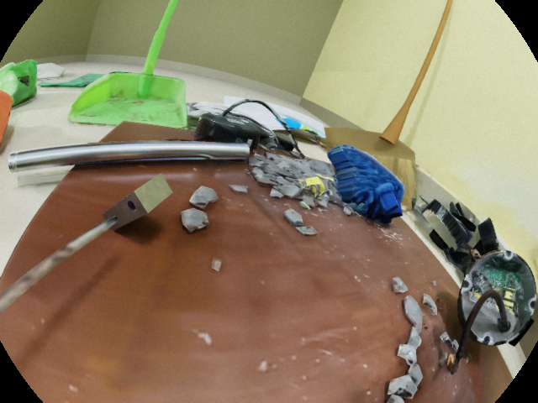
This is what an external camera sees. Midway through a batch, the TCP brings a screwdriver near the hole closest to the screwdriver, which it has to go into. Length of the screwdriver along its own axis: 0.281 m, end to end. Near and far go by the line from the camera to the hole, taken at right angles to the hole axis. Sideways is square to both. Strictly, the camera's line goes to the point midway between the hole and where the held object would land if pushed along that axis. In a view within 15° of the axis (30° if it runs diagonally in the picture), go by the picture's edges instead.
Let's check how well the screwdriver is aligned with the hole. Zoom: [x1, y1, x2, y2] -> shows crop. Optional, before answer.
[60, 170, 160, 270]
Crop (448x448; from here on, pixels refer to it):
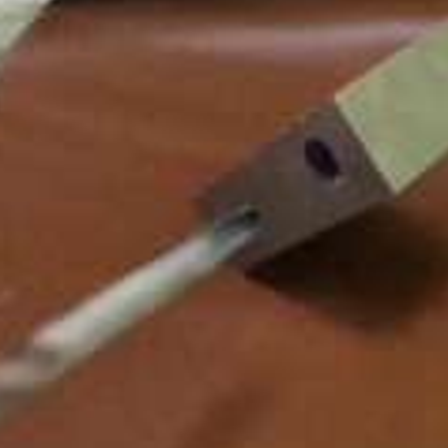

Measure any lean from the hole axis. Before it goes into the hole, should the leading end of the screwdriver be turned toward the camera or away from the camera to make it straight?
toward

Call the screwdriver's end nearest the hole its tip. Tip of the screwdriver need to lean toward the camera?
Yes

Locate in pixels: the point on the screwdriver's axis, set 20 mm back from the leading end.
(147, 291)

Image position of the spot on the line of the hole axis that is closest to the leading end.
(242, 224)

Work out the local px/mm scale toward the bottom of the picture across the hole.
6.7

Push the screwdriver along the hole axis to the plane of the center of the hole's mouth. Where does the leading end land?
(335, 153)

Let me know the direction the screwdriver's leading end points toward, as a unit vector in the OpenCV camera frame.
[0.18, -0.39, 0.90]

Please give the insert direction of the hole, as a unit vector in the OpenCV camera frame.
[0.19, -0.47, 0.86]

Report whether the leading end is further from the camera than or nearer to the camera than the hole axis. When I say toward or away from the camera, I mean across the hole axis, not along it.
nearer

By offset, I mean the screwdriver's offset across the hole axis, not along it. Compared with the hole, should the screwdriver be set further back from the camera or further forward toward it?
Further back

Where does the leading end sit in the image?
(254, 217)

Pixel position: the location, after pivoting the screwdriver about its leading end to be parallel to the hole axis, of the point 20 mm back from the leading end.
(151, 303)

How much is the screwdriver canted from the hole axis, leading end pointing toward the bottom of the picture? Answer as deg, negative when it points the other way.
4

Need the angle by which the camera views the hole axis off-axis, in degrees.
56
